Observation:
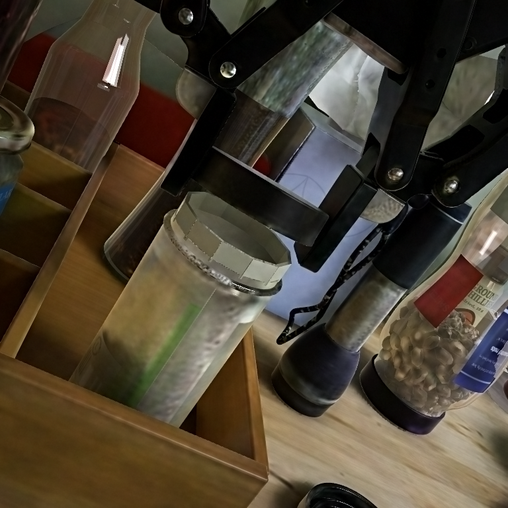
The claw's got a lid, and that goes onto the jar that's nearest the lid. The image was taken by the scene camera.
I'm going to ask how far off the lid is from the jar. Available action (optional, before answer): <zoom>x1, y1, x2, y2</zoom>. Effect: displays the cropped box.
<zoom>150, 130, 370, 350</zoom>
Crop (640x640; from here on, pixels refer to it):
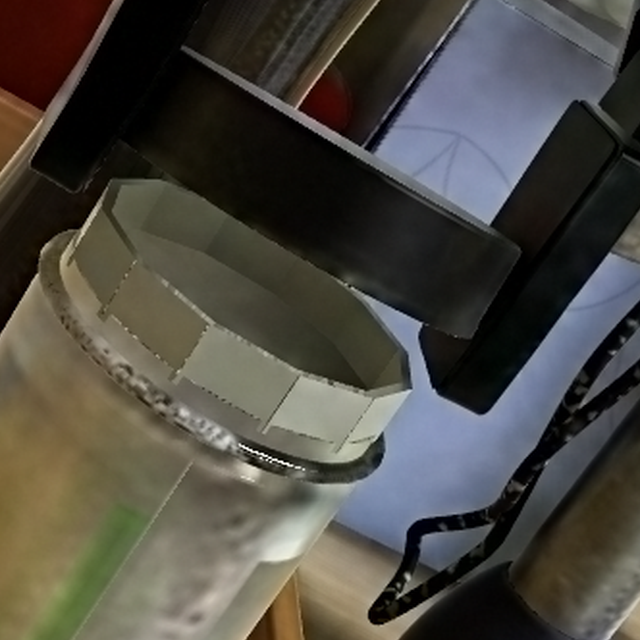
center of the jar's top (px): (261, 282)
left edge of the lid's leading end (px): (108, 123)
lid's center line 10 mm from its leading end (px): (333, 157)
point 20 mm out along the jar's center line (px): (351, 146)
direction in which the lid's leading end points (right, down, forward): [-0.50, 0.85, 0.14]
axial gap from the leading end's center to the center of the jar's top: 7.3 mm
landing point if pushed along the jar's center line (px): (258, 278)
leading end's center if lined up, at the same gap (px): (293, 233)
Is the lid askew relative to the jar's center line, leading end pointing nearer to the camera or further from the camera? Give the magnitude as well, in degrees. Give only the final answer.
nearer, 11 degrees
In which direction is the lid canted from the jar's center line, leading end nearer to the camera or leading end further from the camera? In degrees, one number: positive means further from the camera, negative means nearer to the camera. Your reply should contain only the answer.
-11
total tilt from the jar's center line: 12 degrees
